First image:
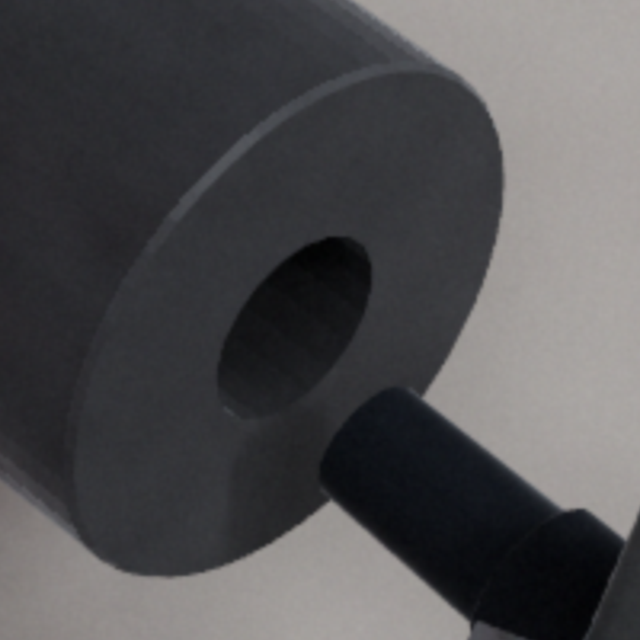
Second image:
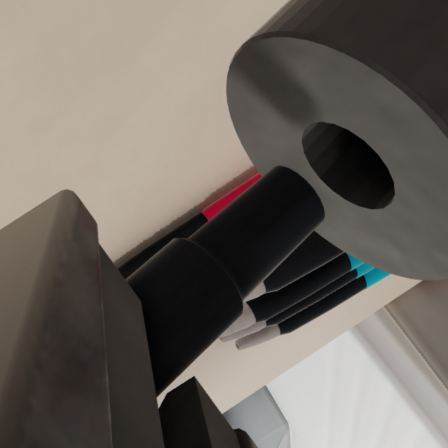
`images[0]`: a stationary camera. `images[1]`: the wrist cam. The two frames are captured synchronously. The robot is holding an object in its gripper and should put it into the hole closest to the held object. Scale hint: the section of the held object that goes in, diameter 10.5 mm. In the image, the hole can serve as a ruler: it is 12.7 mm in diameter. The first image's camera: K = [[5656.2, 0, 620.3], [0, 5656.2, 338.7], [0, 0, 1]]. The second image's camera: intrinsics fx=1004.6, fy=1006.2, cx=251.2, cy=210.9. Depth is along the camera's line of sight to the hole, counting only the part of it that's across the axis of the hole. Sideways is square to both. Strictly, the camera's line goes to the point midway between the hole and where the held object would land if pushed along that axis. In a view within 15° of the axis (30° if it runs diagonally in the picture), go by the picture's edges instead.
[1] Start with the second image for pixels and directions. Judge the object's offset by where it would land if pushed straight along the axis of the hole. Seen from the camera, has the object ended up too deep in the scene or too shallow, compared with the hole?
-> Too shallow

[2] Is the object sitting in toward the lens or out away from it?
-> in

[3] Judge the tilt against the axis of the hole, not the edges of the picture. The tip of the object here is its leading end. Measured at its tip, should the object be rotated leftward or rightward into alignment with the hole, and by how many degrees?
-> Leftward, 4.5°

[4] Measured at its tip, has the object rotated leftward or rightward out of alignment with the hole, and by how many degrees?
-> Rightward, 4.5°

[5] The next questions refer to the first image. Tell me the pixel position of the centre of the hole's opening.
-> (295,328)

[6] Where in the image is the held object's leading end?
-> (367,440)

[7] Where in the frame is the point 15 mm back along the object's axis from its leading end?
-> (546,591)

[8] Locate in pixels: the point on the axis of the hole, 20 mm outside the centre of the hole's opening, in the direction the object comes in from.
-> (533,507)

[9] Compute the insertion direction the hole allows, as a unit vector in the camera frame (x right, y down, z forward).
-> [-0.72, -0.52, 0.47]

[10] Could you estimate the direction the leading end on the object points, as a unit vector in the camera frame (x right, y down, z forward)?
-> [-0.71, -0.57, 0.41]

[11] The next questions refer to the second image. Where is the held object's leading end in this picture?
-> (296,195)

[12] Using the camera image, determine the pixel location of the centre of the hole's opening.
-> (347,166)

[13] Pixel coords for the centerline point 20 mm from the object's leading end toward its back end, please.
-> (163,316)

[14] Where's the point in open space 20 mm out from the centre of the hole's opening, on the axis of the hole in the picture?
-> (235,289)

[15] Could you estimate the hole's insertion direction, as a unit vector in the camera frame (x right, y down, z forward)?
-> [0.62, -0.66, 0.42]

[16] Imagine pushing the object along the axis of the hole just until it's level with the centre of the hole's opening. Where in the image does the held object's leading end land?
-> (340,147)

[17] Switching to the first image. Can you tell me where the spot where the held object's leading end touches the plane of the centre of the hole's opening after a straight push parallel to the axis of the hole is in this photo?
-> (272,368)

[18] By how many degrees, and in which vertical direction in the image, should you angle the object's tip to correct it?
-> 2.6° down

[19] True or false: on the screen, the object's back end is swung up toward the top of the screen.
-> False
